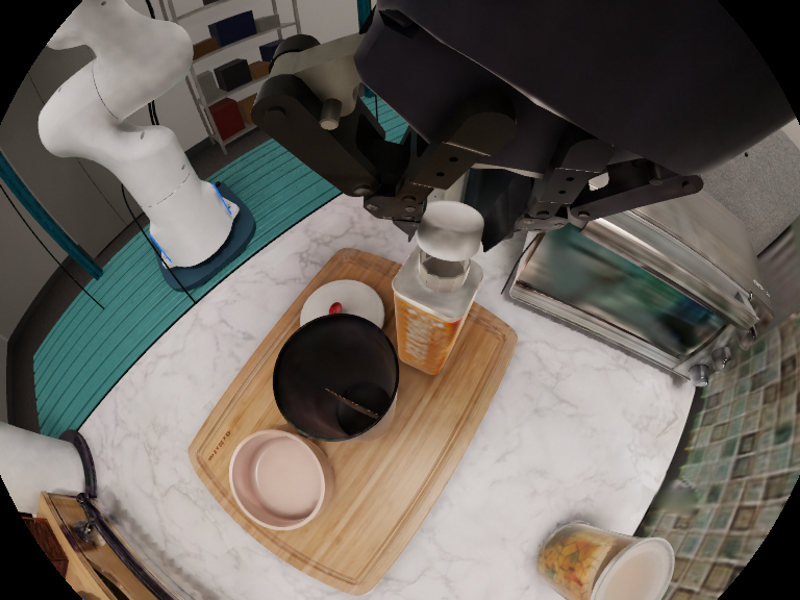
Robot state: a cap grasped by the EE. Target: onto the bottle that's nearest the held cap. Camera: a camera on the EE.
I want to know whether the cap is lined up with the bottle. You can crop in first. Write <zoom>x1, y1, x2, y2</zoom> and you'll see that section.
<zoom>400, 190, 510, 300</zoom>
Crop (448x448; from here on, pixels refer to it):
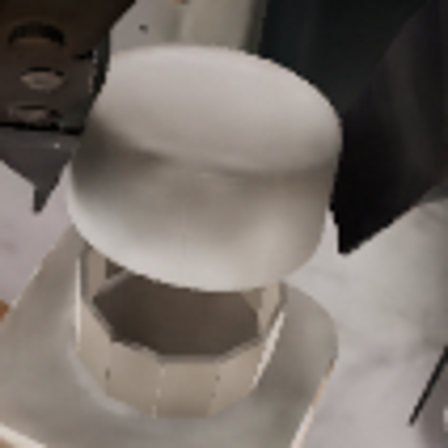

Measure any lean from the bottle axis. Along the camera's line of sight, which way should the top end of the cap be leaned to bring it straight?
Toward the camera

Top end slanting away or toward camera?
away

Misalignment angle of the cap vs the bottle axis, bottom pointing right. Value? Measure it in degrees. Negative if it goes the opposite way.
0

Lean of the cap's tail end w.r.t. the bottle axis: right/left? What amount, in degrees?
0 degrees

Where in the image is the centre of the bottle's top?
[183, 277]

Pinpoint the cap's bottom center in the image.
[194, 212]

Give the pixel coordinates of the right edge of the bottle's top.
[288, 297]

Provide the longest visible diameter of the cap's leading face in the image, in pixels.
259

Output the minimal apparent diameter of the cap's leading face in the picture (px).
146

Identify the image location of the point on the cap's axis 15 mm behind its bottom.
[208, 134]

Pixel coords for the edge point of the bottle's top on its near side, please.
[167, 364]

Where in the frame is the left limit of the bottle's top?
[78, 258]

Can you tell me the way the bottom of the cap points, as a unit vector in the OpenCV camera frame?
[-0.05, 0.69, 0.72]

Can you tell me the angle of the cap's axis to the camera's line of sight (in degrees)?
56

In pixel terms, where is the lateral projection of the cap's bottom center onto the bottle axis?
[194, 213]

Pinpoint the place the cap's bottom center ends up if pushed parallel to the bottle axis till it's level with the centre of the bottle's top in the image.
[182, 276]

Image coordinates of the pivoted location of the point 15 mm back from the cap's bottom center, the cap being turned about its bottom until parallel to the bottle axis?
[205, 149]
